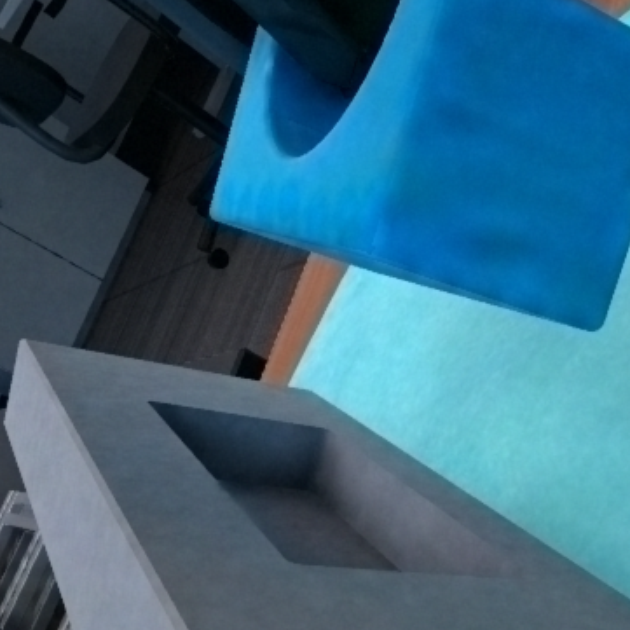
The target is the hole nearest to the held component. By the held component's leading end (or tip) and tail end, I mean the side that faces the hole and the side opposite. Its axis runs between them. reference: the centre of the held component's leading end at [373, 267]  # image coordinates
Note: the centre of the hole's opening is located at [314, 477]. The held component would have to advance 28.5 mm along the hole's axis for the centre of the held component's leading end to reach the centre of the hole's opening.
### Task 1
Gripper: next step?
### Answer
Tilt the held component's tail end 2 deg to the left and 2 deg nearer to the camera, pivoting on its leading end. Then slide it straight in.
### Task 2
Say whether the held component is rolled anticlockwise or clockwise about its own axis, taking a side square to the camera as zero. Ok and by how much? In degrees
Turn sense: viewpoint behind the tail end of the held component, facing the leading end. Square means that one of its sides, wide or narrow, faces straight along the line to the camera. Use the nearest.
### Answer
anticlockwise, 25 deg
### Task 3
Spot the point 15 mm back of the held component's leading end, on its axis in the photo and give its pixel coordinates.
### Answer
[408, 150]
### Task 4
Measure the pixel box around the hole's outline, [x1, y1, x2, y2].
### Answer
[145, 400, 540, 581]
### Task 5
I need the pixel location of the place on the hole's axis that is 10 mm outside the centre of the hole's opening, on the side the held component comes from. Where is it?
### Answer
[332, 405]
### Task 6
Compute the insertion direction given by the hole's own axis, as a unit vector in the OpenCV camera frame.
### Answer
[-0.26, 0.95, 0.18]
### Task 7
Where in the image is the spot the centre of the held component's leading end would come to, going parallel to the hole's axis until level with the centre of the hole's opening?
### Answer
[318, 479]
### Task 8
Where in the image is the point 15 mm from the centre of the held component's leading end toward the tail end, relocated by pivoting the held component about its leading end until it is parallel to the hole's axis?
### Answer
[404, 148]
